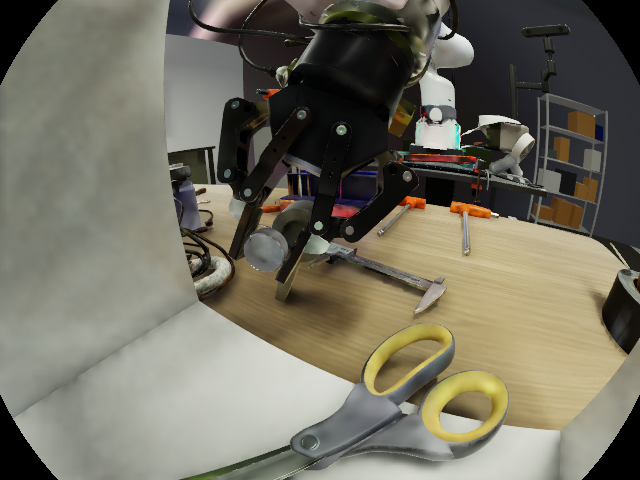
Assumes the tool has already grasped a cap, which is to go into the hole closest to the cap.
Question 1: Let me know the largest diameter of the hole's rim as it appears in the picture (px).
36 px

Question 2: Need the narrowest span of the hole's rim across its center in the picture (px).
32 px

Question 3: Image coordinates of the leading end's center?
[269, 246]

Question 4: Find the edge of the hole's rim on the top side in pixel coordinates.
[297, 219]

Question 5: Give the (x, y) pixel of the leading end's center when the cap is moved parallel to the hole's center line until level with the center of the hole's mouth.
[284, 228]

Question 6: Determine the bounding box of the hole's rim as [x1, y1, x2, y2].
[281, 219, 315, 253]

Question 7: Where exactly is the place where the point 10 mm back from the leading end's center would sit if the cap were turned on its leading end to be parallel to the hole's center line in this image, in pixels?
[263, 252]

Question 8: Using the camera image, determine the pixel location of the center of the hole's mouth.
[298, 236]

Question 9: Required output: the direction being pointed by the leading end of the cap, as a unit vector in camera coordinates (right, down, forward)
[0.16, -0.38, 0.91]

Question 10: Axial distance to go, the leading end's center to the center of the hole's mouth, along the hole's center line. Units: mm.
34.2 mm

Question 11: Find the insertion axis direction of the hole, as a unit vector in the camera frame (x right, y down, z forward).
[0.17, -0.39, 0.91]

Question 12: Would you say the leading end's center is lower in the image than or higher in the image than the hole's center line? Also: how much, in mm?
Higher, 6.2 mm

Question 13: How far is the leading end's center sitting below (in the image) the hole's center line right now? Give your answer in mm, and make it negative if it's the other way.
-6.2

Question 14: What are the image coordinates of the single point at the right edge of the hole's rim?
[315, 238]
